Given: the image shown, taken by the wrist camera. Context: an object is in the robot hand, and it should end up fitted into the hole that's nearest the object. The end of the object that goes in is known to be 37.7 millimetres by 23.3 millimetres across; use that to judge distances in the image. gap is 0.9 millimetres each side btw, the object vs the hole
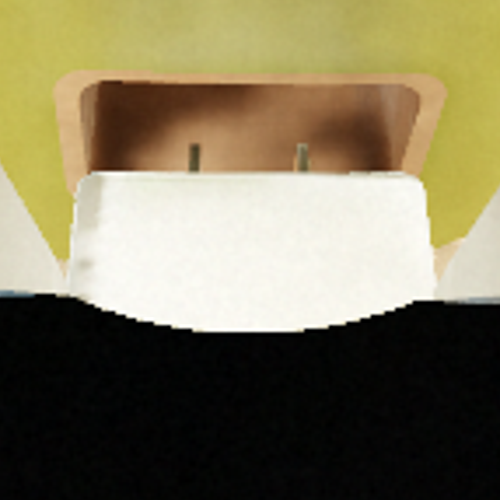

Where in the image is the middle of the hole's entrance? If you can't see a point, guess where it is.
(247, 148)
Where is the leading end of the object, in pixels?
(248, 155)
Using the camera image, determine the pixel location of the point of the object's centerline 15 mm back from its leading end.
(250, 267)
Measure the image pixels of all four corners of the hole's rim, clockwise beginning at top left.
(75, 78), (427, 83), (390, 200), (89, 198)
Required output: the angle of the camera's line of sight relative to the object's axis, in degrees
59
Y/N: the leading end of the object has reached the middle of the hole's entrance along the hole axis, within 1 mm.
yes
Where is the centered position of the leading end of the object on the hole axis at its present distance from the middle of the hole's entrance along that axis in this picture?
(247, 154)
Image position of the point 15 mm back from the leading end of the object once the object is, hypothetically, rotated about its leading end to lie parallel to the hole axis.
(253, 263)
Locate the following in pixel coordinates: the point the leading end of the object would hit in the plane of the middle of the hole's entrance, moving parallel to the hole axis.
(248, 150)
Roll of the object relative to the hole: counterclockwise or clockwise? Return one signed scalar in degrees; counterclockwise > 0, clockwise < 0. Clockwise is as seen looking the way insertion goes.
2
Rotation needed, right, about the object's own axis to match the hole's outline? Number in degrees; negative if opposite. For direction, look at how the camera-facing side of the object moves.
2
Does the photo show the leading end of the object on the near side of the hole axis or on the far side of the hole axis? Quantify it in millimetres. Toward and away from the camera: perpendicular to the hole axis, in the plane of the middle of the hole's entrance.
0.4 mm to the far side
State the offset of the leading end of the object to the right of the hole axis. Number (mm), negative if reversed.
0.2
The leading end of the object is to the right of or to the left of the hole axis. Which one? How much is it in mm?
0.2 mm right
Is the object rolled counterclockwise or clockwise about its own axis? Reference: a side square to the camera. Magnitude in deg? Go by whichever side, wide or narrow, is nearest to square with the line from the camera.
2° clockwise
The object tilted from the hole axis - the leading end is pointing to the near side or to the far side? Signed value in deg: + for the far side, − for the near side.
-4
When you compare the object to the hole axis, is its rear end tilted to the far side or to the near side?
far side
